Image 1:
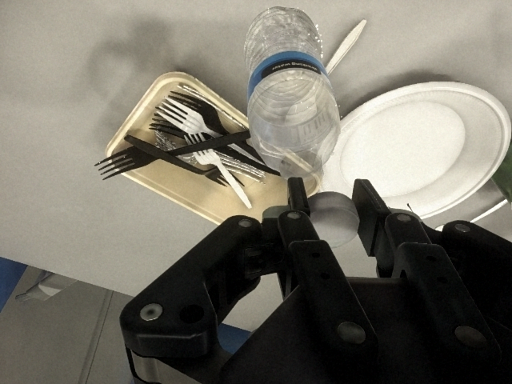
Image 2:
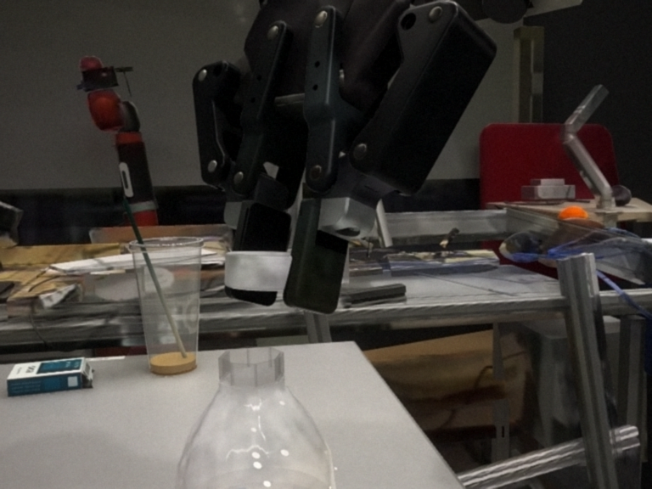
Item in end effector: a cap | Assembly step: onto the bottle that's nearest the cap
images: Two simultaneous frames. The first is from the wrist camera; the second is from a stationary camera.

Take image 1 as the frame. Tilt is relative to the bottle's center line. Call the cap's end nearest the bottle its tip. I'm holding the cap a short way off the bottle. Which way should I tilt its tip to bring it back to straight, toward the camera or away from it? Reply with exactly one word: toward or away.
toward

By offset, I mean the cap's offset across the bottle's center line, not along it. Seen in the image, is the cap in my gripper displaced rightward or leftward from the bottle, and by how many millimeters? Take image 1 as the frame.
Rightward, 9 mm
